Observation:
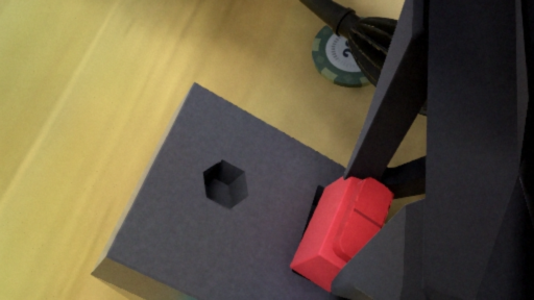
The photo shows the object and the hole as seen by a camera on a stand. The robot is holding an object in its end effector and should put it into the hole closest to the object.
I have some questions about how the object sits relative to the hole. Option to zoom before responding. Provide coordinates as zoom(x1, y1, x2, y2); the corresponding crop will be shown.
zoom(260, 130, 430, 300)
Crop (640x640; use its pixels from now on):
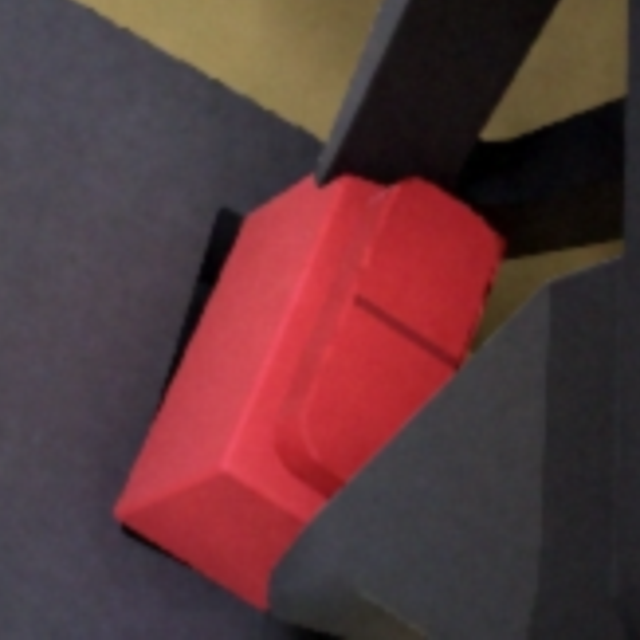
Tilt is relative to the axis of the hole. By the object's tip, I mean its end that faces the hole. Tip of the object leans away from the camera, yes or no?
Yes
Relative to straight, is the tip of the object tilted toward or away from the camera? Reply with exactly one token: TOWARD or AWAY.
AWAY
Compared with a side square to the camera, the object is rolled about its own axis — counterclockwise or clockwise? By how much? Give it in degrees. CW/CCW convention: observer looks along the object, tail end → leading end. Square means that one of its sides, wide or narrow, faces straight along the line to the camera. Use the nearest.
counterclockwise, 36°
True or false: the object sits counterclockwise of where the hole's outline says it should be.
False.
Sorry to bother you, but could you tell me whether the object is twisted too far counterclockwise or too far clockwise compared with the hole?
Clockwise
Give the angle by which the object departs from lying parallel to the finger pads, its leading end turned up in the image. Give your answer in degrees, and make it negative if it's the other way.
0
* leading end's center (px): [256, 405]
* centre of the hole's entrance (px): [251, 401]
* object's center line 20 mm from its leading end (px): [379, 344]
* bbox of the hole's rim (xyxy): [119, 203, 368, 614]
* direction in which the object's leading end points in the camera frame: [-0.38, 0.37, 0.85]
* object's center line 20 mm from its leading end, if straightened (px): [388, 343]
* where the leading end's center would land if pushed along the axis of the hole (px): [244, 410]
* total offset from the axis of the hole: 1.1 mm
